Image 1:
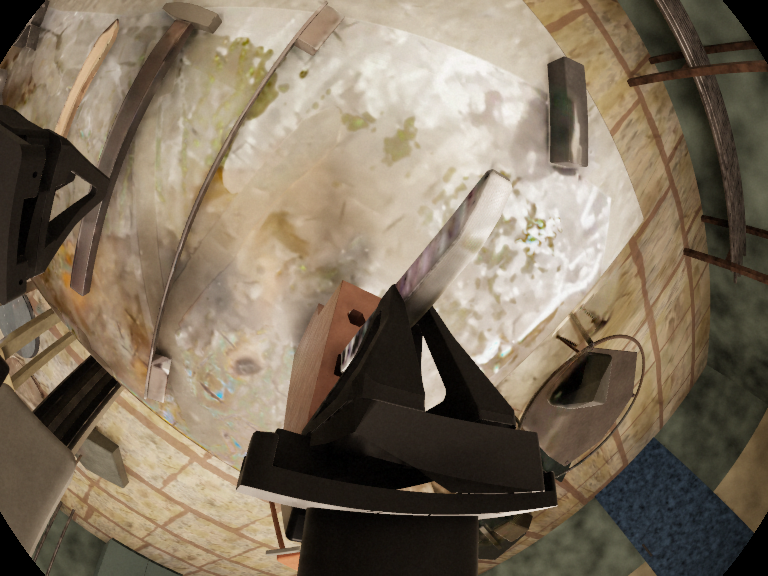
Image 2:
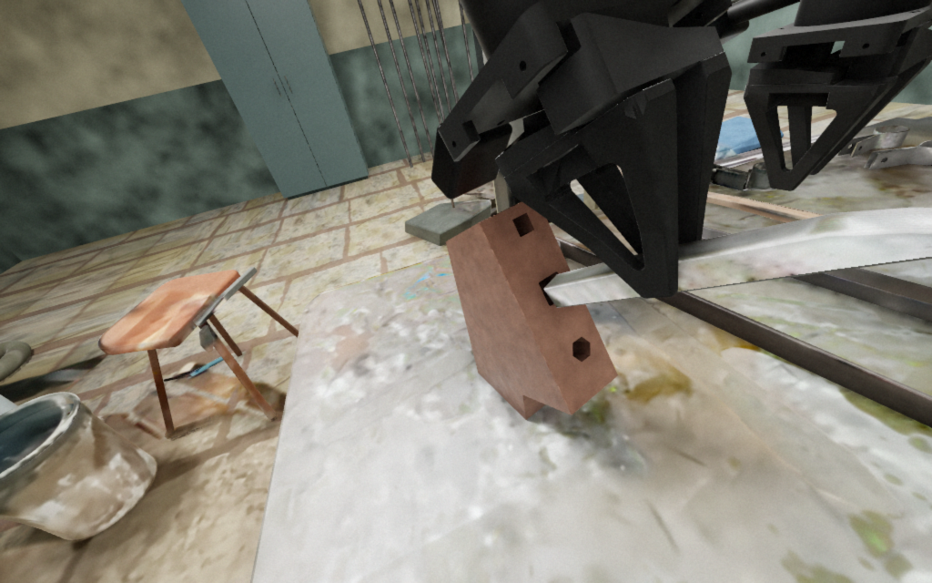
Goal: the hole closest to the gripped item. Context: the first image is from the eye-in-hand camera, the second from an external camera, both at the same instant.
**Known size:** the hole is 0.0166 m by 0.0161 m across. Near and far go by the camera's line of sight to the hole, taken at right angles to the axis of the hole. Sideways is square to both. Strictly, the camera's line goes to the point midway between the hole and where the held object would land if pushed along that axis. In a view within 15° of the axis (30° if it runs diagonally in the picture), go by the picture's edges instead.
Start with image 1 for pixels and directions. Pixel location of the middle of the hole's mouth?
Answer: [346, 367]
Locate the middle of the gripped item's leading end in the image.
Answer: [350, 364]
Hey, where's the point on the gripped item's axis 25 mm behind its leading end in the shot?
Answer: [365, 348]
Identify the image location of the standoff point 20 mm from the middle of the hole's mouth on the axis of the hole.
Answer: [360, 355]
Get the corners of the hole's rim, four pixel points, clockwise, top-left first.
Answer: [338, 353], [359, 361], [355, 382], [333, 374]
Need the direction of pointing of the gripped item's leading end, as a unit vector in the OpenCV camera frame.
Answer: [-0.43, 0.59, 0.69]
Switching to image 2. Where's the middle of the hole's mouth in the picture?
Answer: [553, 288]
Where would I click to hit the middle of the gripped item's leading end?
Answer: [556, 291]
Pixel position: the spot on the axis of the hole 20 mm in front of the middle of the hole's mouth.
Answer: [575, 286]
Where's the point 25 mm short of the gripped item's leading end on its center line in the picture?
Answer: [586, 285]
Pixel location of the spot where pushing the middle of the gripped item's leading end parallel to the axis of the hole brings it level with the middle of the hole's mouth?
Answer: [552, 291]
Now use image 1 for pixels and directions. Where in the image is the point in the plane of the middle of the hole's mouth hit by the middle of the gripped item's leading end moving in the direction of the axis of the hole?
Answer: [348, 366]
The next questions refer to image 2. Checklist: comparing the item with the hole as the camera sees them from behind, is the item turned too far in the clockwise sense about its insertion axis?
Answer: No
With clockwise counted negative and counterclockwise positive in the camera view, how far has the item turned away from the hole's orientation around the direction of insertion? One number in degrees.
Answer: +10.9°
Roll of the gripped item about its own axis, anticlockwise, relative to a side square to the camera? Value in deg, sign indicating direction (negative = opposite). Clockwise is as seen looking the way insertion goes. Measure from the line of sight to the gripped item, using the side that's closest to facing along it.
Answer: +30.3
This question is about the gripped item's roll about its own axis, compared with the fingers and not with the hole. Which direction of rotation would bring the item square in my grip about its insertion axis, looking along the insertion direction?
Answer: Clockwise
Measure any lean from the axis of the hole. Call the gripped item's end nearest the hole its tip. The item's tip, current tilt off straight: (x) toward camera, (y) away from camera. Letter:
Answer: x
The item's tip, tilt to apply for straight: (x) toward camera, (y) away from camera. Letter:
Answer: y
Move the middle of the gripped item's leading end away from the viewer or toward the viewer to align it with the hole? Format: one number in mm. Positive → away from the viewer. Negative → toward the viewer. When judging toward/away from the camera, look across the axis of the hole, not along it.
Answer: +0.6
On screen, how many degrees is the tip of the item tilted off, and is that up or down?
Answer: 3.4°, down
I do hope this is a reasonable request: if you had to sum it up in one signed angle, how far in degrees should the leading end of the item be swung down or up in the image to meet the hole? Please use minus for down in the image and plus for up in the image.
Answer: +3.4°
